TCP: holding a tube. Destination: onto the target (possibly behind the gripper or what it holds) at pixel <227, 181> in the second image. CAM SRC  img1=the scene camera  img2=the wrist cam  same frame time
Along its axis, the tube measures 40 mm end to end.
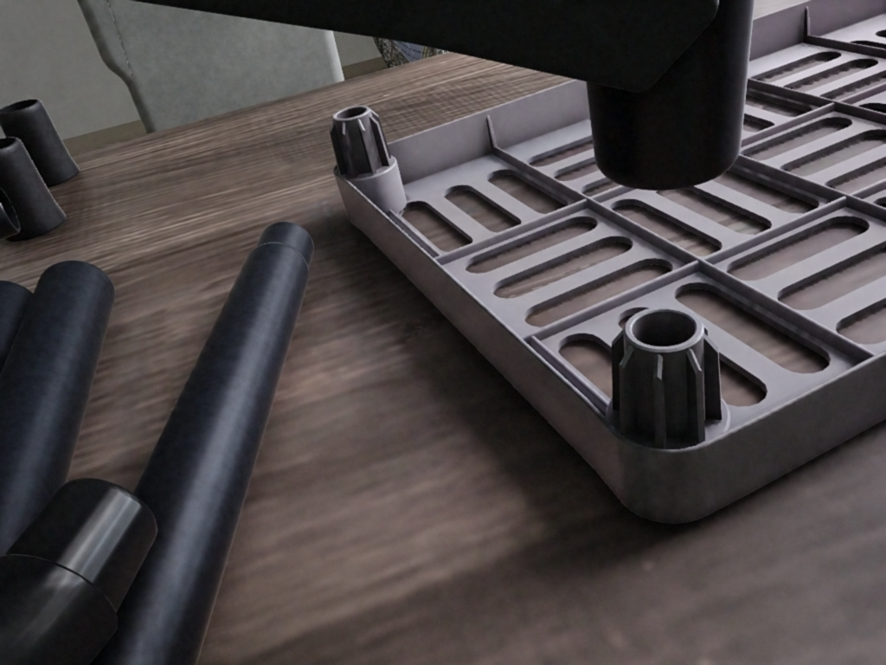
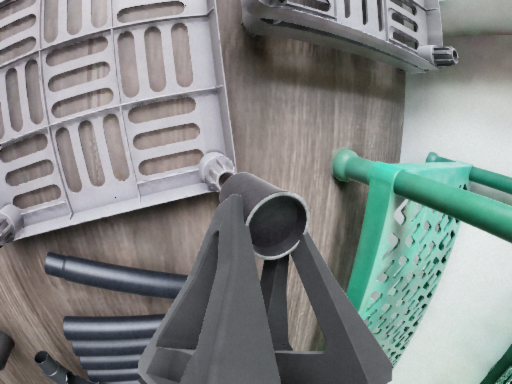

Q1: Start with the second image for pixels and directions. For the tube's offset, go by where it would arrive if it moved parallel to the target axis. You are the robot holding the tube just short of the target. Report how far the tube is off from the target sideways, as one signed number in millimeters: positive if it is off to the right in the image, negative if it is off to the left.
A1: -1.8 mm
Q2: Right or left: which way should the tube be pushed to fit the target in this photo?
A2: It should be pushed to the right.
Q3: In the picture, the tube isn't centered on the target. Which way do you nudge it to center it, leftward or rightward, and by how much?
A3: Rightward, 1.8 mm
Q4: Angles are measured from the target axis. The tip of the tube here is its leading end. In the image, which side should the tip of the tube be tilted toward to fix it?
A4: Right
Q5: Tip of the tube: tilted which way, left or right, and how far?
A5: 3° to the left
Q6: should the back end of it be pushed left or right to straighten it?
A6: left
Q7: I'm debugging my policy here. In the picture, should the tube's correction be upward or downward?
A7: Downward
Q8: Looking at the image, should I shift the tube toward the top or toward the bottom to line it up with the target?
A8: Shift it toward the bottom of the image.
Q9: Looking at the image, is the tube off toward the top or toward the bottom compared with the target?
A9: It's off toward the top of the image.
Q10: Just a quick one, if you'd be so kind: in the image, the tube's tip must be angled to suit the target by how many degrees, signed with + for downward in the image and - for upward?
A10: +2°
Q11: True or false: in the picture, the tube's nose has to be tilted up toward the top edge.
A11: False
